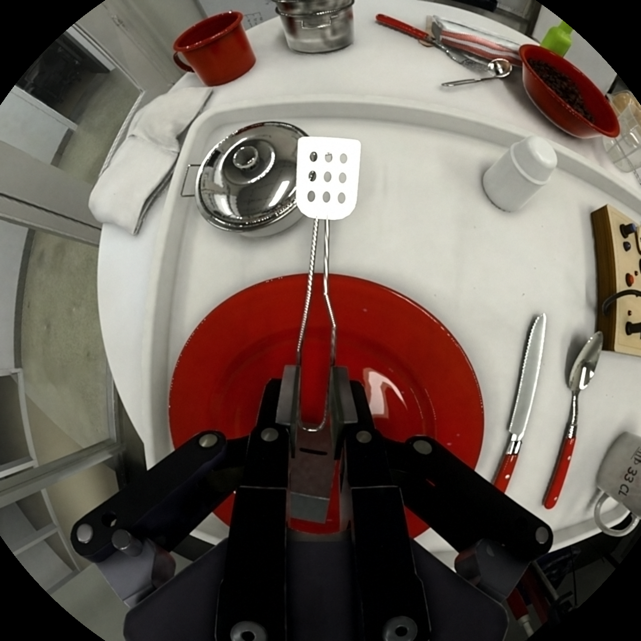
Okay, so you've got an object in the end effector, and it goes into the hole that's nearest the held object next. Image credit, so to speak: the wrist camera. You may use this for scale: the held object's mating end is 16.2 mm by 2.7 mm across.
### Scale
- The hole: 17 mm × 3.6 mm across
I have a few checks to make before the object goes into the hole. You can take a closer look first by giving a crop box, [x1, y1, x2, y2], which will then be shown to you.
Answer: [190, 280, 410, 500]
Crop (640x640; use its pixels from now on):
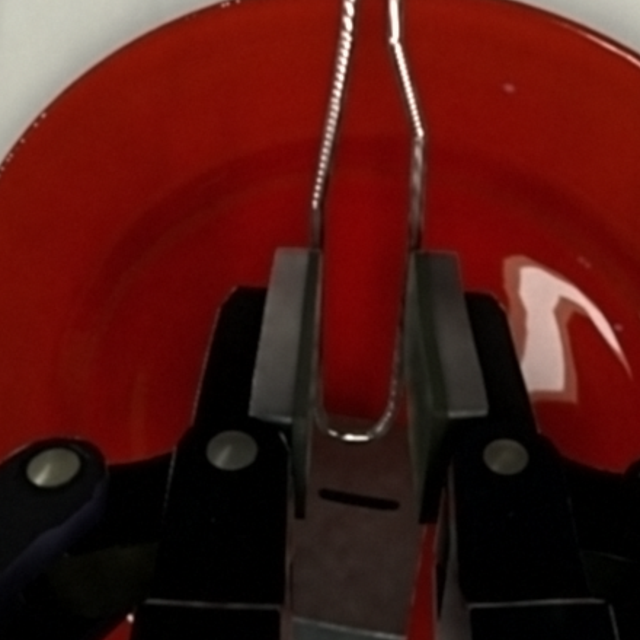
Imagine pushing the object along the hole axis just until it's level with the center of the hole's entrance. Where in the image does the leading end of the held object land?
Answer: (345, 527)
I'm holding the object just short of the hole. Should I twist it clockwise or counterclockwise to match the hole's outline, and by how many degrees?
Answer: Clockwise, 10 degrees.
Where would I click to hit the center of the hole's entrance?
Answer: (358, 500)
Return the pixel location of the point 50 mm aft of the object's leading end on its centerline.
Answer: (371, 177)
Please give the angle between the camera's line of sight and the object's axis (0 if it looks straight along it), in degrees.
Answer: 51°
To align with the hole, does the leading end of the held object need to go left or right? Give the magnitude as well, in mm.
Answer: Right, 2.2 mm
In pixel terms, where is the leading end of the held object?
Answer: (351, 441)
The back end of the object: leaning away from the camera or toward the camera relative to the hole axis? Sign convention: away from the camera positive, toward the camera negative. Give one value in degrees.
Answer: 1
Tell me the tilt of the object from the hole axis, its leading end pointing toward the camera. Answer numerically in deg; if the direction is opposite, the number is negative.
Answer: 1
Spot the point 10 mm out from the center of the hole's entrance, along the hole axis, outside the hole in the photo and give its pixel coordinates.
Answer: (361, 465)
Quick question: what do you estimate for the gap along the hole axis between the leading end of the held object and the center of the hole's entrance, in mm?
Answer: 23.1 mm
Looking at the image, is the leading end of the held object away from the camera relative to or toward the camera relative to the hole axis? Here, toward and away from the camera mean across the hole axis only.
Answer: Toward
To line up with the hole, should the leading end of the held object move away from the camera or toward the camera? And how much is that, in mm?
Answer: Away, 8.1 mm
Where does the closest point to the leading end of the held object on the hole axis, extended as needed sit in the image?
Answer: (366, 414)
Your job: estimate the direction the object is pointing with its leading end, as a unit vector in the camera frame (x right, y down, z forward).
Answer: [-0.07, 0.96, 0.26]
